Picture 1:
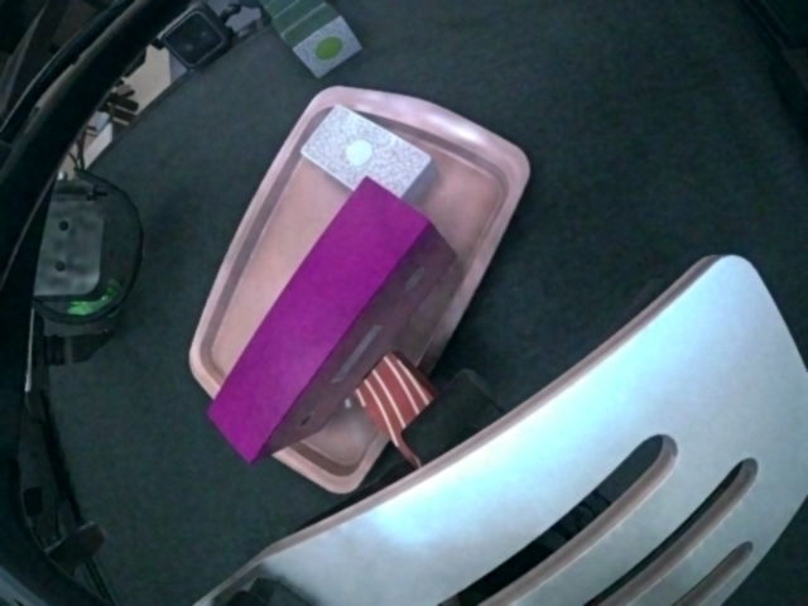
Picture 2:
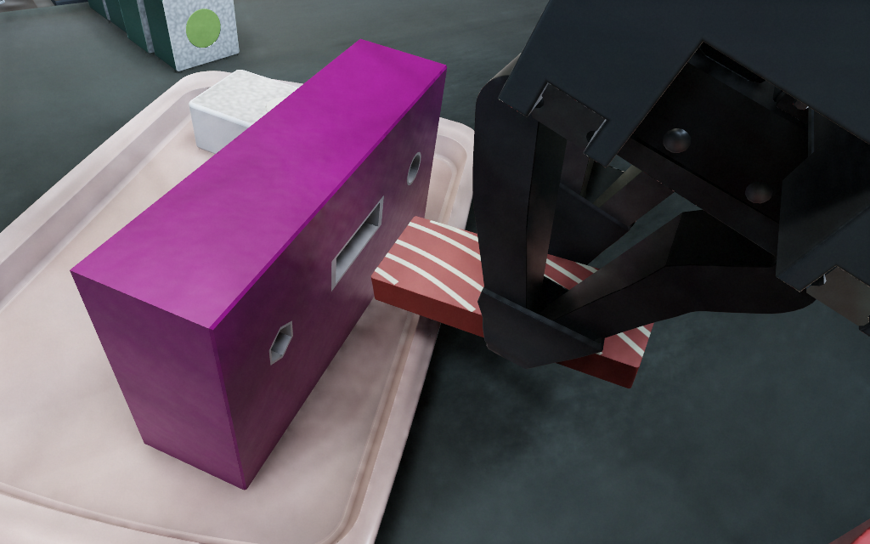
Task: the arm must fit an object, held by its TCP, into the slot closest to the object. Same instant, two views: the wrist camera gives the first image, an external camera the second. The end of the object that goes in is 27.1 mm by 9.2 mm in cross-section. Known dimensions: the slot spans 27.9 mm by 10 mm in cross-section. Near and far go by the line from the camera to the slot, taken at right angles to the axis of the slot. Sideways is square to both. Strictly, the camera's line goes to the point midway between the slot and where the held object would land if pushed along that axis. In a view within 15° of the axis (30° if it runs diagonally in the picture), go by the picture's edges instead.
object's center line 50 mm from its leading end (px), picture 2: [561, 309]
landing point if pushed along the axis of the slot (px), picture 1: [356, 354]
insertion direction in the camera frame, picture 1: [-0.74, -0.62, 0.26]
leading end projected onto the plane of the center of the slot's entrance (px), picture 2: [358, 242]
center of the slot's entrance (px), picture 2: [358, 241]
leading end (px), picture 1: [375, 371]

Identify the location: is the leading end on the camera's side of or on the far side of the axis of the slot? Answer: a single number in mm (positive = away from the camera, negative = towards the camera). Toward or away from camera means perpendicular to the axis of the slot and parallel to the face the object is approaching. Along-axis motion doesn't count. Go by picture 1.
0.4
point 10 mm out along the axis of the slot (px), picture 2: [389, 252]

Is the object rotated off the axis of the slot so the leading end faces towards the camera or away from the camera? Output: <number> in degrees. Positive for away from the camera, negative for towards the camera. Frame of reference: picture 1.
6.4

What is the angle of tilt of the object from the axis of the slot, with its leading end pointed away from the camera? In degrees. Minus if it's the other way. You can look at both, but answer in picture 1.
6.4
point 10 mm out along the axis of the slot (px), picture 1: [373, 369]
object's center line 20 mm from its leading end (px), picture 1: [405, 406]
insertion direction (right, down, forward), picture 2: [-0.92, -0.34, 0.17]
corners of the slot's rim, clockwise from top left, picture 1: [371, 330], [379, 330], [343, 376], [333, 379]

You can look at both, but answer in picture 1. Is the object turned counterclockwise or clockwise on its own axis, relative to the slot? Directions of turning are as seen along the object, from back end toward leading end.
counterclockwise

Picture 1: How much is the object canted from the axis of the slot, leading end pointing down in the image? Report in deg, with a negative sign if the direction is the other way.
-7.1

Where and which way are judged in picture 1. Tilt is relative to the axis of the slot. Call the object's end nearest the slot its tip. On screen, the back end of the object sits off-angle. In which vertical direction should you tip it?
Up
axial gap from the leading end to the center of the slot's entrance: 11.4 mm
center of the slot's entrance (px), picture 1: [356, 354]
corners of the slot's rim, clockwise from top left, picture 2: [380, 201], [378, 226], [335, 283], [336, 258]

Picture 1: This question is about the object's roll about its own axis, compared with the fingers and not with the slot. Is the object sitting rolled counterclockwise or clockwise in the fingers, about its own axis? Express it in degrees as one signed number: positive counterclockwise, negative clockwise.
6.0
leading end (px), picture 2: [394, 255]
